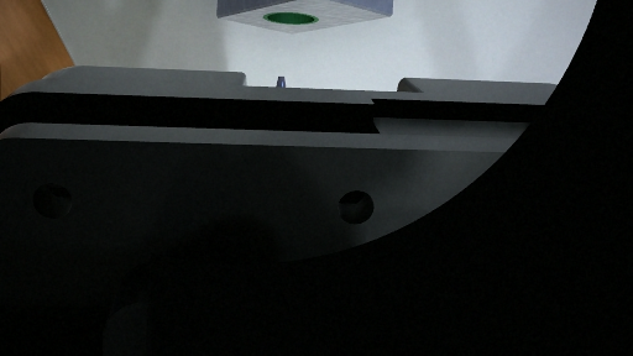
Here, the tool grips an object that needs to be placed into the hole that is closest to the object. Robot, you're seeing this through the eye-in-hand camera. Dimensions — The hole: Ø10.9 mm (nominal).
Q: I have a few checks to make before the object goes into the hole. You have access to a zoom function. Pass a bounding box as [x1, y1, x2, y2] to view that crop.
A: [220, 0, 350, 130]
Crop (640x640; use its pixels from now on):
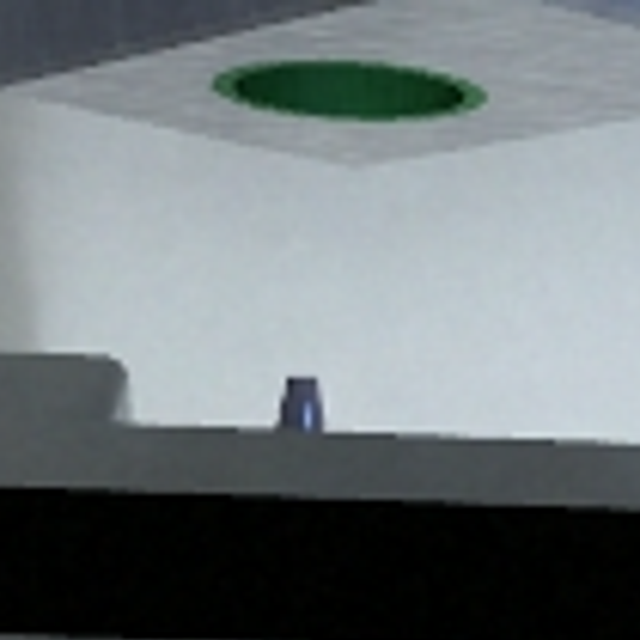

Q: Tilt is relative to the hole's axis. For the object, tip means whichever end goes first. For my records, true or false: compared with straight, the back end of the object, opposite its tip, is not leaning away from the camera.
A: False

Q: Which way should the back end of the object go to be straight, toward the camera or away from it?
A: Toward the camera, by 4°.

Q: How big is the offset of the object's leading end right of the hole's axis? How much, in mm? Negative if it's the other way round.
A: -1.6

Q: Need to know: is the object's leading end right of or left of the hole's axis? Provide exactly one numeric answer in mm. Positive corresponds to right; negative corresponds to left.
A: -1.6
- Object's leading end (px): (302, 377)
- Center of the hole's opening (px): (349, 92)
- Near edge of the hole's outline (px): (350, 65)
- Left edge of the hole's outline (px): (231, 85)
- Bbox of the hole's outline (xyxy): [232, 65, 465, 117]
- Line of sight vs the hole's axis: 78 degrees

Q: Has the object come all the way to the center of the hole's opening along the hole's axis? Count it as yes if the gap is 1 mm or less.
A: No
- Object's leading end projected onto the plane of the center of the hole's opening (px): (314, 81)
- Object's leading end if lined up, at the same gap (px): (337, 384)
